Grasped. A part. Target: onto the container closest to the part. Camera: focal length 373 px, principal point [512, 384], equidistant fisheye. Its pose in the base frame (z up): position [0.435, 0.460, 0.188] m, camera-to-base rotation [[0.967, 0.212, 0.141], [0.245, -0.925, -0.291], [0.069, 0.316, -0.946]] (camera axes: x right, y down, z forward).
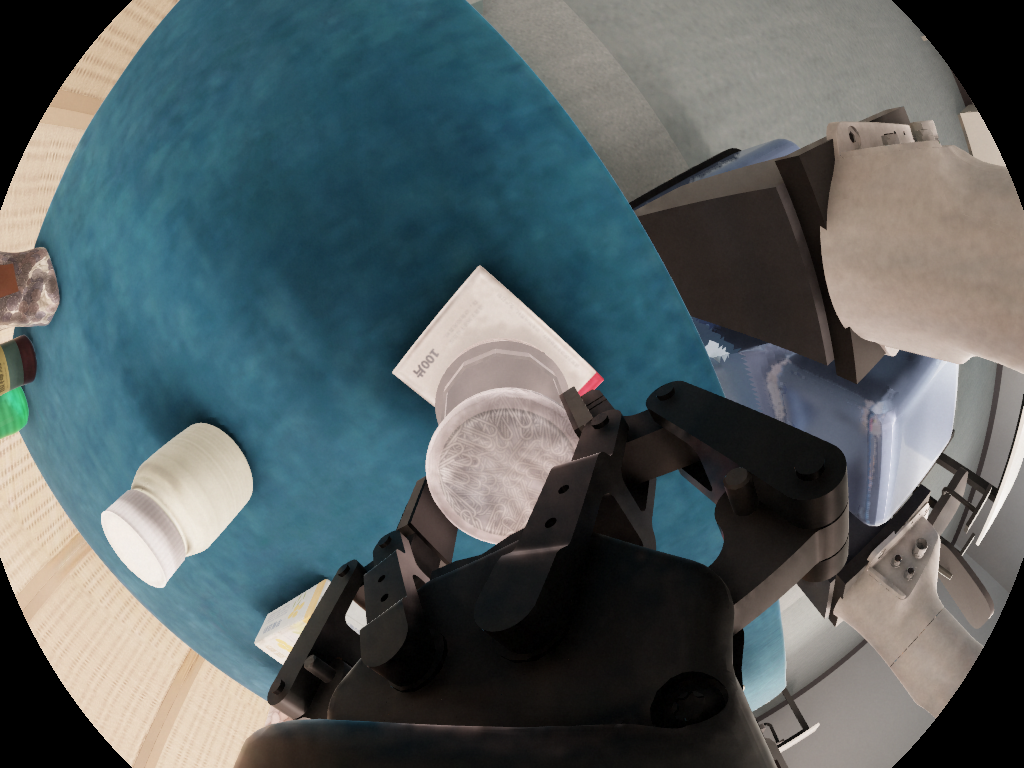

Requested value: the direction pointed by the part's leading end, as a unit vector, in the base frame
[0.15, -0.11, -0.98]

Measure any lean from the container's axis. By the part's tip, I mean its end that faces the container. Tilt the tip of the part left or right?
Left

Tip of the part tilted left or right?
Right

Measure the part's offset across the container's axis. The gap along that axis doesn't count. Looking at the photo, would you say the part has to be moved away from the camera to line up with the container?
No

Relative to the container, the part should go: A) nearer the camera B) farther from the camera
A

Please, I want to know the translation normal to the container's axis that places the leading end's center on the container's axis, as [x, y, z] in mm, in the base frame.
[-3.6, 10.5, 0.0]

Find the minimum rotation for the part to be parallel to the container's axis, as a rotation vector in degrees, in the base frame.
[6, 9, 0]

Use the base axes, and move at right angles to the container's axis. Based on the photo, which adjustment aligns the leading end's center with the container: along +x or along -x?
-x

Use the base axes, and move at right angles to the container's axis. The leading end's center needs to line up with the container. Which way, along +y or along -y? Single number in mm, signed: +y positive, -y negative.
10.5

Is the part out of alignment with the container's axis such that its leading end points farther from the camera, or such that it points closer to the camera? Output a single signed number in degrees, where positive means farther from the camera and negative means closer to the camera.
9

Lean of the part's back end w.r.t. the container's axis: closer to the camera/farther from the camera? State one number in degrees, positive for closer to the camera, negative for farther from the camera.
9
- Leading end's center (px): [510, 466]
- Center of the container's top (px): [504, 415]
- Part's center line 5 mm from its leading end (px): [509, 471]
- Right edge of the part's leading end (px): [590, 458]
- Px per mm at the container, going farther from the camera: 2.1
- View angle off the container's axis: 23 degrees
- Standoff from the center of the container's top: 24.6 mm
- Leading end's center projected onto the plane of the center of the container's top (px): [506, 438]
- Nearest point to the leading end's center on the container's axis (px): [507, 441]
